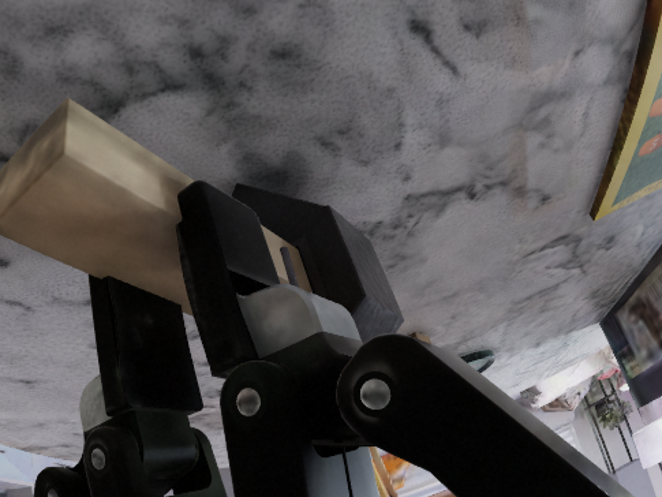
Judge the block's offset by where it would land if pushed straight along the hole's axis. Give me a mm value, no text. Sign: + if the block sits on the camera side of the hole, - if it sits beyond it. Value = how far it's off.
3.0
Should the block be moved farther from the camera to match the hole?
Yes
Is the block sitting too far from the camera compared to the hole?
No
